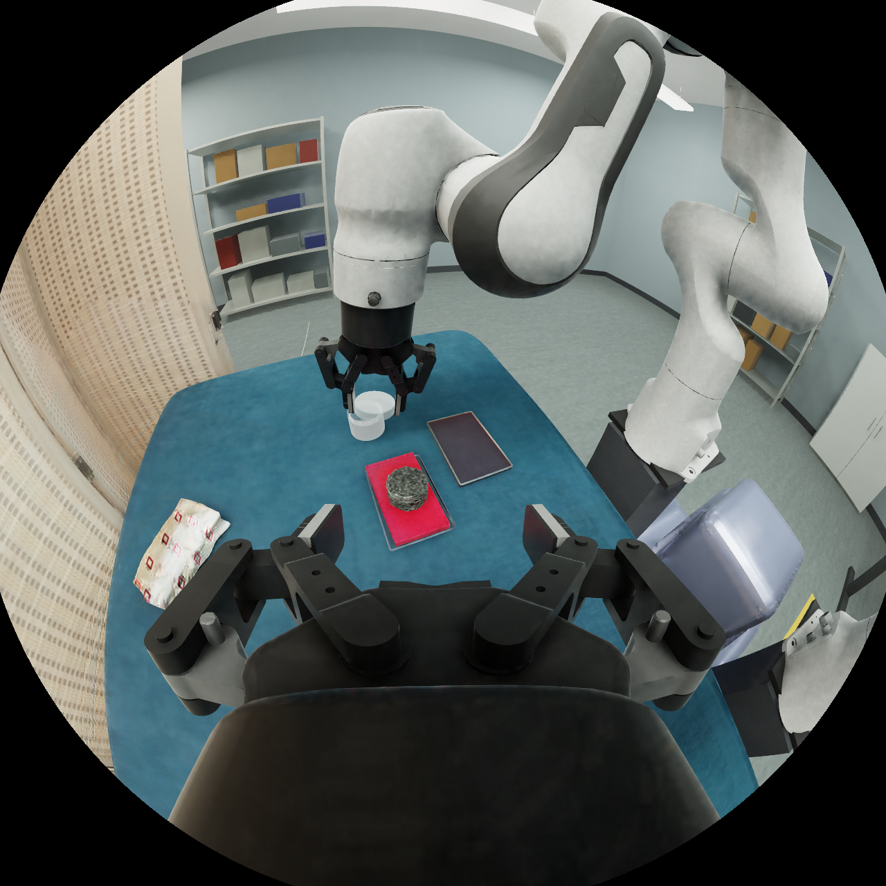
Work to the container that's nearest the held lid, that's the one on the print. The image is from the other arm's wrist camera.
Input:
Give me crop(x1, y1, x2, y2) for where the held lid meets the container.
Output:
crop(340, 380, 460, 500)
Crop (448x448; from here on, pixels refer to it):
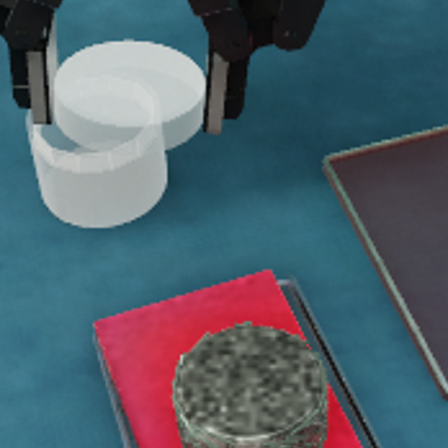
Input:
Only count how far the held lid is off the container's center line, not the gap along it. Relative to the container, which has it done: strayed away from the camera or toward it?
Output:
toward
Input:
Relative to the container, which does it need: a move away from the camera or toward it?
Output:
away
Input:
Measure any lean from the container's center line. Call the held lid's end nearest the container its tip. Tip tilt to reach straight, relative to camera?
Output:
3.2° away from the camera.
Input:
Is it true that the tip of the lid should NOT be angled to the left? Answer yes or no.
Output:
yes
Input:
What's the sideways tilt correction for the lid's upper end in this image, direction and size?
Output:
Left, 7.4°
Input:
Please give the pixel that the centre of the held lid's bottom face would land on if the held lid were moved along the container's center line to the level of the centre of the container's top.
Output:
(134, 145)
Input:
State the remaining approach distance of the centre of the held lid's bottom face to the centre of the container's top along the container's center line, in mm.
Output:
17.1 mm
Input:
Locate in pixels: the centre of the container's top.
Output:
(93, 115)
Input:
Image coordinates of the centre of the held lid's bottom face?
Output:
(129, 109)
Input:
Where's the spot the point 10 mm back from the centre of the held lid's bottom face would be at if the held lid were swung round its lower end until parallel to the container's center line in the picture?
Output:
(126, 87)
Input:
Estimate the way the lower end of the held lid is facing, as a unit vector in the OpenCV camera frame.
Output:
[-0.14, 0.75, 0.64]
